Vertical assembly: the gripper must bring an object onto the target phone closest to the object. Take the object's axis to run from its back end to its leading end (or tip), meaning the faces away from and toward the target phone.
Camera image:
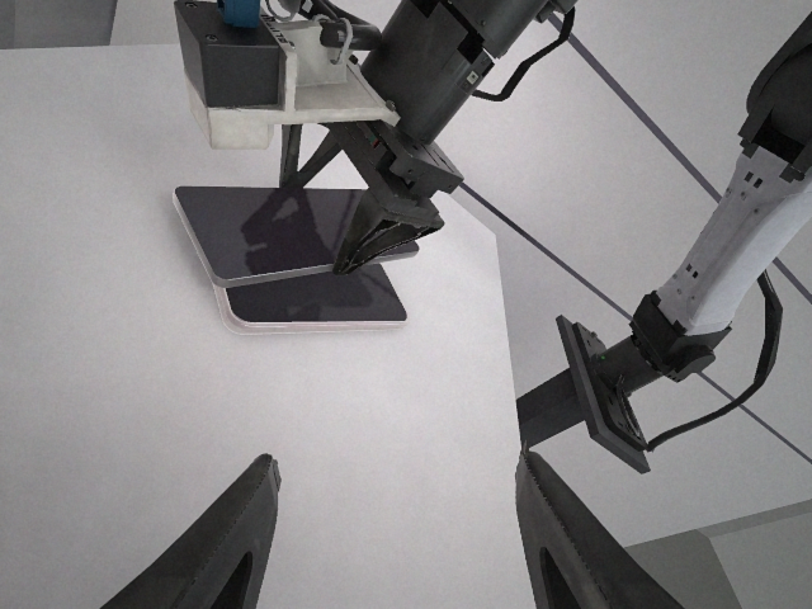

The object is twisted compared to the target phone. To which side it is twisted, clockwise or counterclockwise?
Counterclockwise

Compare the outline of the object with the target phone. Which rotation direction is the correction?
Clockwise

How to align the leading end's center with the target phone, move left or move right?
right

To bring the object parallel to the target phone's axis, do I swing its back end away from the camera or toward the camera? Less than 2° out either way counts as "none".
away

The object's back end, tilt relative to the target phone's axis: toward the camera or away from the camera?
toward

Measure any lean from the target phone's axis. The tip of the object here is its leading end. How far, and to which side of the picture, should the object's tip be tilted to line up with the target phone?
6° to the left

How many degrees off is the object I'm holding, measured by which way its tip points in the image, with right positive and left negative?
6°

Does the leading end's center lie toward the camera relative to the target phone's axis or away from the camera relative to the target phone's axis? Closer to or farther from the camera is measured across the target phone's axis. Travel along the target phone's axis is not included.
away

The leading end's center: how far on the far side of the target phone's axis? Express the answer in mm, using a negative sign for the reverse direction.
20.2

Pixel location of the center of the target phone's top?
[324, 282]

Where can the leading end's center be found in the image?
[314, 231]

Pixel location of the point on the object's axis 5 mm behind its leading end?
[316, 227]

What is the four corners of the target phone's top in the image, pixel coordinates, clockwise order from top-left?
[207, 229], [378, 257], [411, 321], [234, 323]

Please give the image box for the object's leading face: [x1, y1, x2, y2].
[169, 196, 417, 291]

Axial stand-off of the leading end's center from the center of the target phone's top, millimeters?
17.7 mm

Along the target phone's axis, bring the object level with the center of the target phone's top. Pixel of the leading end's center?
[303, 248]

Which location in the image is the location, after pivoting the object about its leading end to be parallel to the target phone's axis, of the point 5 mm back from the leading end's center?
[317, 227]
